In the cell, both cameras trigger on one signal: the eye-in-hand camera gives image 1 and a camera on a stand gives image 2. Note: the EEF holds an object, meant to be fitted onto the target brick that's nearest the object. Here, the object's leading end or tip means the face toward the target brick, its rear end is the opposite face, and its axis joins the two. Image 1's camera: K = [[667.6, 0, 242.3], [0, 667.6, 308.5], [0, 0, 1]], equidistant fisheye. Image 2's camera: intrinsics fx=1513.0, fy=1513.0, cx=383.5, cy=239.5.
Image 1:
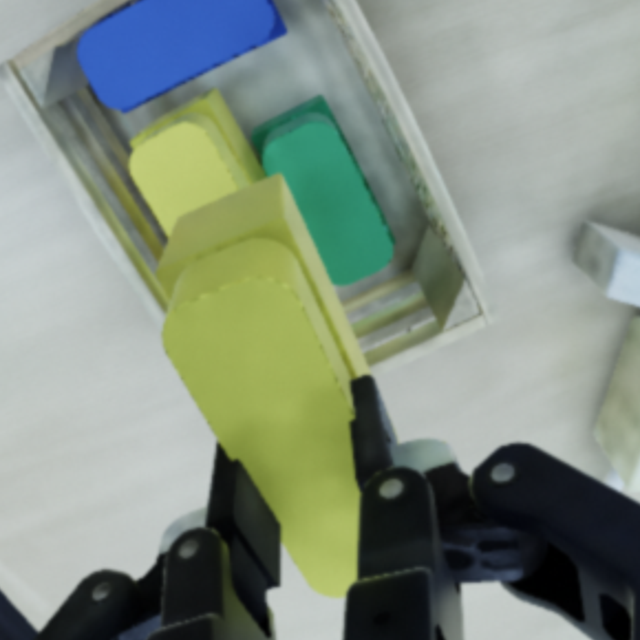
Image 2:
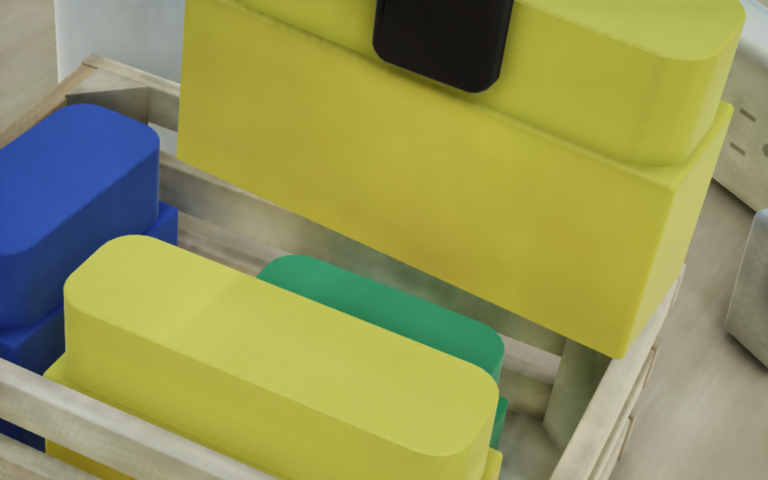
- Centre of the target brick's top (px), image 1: [329, 206]
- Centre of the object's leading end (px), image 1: [297, 338]
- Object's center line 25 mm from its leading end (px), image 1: [301, 385]
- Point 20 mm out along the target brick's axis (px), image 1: [333, 224]
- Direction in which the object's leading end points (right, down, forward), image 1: [0.04, -0.44, 0.90]
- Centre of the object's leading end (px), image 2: [424, 214]
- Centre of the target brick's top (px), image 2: [371, 322]
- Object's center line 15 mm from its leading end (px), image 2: [436, 150]
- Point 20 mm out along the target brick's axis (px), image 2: [380, 253]
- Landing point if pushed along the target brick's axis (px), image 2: [395, 407]
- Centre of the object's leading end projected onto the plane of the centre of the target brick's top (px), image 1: [295, 272]

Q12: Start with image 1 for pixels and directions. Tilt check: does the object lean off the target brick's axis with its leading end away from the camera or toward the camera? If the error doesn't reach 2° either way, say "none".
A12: none

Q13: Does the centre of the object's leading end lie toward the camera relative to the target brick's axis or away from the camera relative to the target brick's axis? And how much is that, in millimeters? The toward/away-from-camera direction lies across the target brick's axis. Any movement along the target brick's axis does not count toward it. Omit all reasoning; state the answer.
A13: 23 mm away

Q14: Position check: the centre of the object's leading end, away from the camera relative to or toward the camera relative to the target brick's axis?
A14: Away

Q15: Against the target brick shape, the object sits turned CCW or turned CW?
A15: CW

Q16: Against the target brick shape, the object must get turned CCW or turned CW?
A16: CCW

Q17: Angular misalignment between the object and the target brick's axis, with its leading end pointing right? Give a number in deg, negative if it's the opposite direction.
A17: -1

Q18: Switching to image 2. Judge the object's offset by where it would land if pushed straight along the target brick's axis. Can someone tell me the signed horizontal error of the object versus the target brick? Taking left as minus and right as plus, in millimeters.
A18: +8 mm

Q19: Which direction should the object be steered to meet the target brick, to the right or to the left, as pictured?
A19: It should be steered to the left.
